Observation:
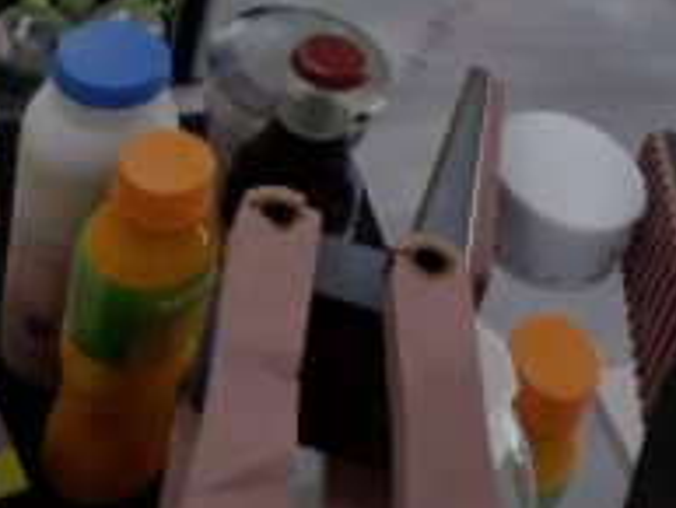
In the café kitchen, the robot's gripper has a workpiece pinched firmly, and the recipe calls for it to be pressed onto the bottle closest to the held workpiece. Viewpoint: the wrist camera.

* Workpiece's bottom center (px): (542, 224)
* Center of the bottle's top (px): (458, 366)
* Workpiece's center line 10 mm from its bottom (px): (560, 185)
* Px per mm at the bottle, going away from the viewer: 4.3
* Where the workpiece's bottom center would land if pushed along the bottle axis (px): (484, 345)
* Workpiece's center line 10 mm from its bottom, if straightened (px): (561, 185)
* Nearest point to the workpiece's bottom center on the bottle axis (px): (516, 242)
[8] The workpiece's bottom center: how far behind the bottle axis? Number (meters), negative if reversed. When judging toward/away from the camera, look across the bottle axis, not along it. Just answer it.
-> 0.0073
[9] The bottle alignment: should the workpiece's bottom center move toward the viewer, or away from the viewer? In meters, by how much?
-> 0.0073 m toward
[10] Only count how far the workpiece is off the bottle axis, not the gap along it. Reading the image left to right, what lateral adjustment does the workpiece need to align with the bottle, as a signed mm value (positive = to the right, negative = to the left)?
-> -2.8 mm
